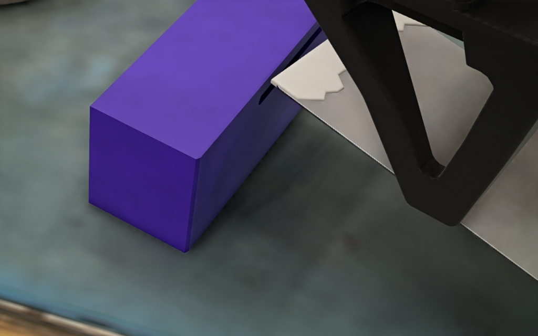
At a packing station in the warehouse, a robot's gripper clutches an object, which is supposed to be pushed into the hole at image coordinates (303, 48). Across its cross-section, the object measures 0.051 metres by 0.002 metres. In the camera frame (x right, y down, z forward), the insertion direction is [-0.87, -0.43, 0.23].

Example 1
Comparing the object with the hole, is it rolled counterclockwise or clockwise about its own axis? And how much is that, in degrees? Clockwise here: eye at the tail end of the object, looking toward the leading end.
counterclockwise, 1 degree
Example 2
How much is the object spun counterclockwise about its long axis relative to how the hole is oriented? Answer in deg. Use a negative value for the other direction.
1
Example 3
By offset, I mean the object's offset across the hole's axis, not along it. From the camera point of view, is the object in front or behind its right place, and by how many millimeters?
In front, 5.5 mm
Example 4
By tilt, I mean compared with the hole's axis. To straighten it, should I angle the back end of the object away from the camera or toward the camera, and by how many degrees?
Away from the camera, 8 degrees
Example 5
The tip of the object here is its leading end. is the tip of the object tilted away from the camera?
yes
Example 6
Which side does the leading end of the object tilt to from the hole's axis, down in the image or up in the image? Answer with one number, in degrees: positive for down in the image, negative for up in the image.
-10
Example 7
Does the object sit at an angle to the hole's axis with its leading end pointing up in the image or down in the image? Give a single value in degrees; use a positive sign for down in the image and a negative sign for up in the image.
-10
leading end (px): (330, 37)
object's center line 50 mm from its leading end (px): (480, 143)
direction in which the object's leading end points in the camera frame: [-0.74, -0.58, 0.34]
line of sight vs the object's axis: 69 degrees
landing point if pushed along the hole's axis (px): (307, 27)
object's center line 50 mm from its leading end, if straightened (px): (501, 115)
